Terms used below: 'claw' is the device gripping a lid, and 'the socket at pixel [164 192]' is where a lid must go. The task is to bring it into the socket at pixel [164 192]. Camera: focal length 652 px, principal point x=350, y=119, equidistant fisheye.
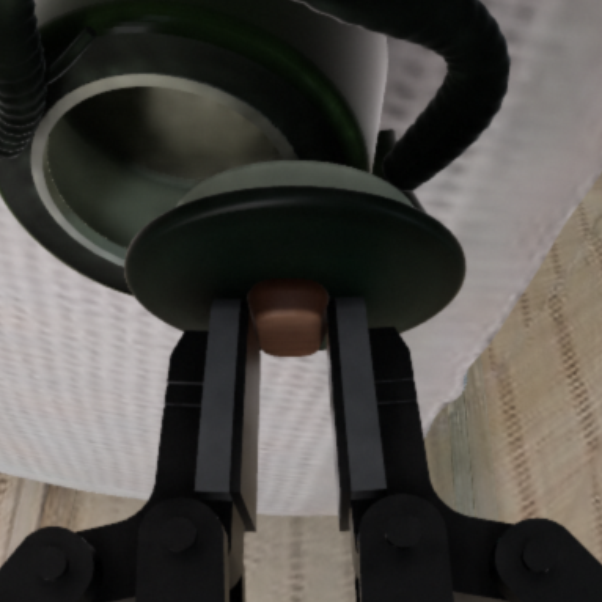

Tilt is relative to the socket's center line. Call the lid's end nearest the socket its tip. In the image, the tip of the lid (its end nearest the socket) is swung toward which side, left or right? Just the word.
left
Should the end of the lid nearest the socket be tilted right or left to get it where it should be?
right
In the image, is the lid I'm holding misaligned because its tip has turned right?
No
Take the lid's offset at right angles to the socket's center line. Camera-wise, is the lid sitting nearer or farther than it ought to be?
nearer
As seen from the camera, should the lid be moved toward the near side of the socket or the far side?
far
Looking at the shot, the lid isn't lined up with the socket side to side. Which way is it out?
Right
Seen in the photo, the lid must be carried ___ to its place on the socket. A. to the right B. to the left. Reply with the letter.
B
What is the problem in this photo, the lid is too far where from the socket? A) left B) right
B
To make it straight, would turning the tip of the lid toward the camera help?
No
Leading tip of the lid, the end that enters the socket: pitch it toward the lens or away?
Away
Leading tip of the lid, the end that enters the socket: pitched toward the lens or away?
Toward the lens
